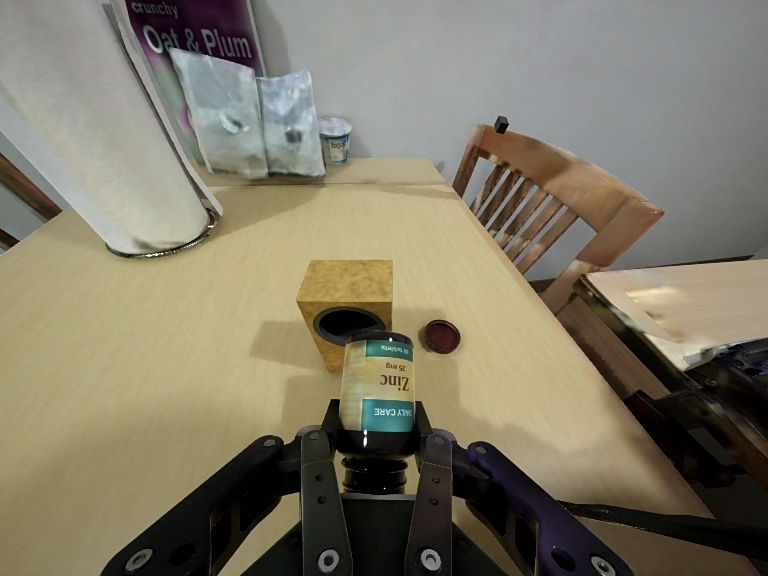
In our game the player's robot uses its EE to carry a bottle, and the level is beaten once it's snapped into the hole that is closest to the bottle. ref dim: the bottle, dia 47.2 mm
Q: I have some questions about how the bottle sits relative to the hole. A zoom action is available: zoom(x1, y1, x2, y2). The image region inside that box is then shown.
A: zoom(180, 216, 540, 576)
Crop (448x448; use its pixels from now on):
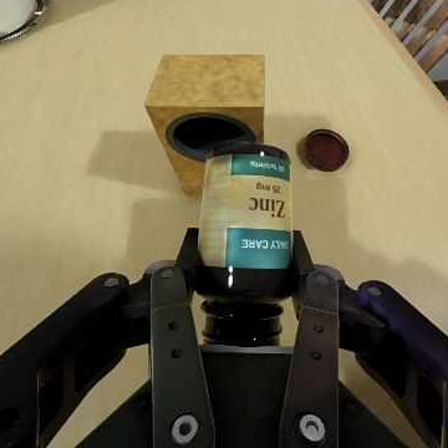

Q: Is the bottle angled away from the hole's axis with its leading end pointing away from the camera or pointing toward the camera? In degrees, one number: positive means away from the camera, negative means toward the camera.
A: -15

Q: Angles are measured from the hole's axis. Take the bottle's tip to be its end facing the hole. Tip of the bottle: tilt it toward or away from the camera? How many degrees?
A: Away, 15°

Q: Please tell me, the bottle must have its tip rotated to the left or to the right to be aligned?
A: To the right.

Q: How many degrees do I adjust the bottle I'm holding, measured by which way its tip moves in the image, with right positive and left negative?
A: 2°

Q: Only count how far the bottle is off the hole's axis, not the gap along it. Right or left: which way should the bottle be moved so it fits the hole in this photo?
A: left

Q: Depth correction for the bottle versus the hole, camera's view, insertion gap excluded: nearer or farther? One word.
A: farther

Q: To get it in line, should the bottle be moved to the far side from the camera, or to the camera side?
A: To the far side from the camera, 13 mm.
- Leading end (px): (248, 153)
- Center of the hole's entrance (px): (211, 140)
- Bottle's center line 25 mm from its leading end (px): (247, 199)
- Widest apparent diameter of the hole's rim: 76 px
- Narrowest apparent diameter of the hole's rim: 42 px
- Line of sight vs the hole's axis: 57°
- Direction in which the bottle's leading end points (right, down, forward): [0.03, -0.88, 0.47]

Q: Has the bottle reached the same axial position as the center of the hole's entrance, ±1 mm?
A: No
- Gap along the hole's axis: 14 mm
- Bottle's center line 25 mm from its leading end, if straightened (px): (246, 195)
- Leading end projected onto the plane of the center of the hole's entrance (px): (250, 132)
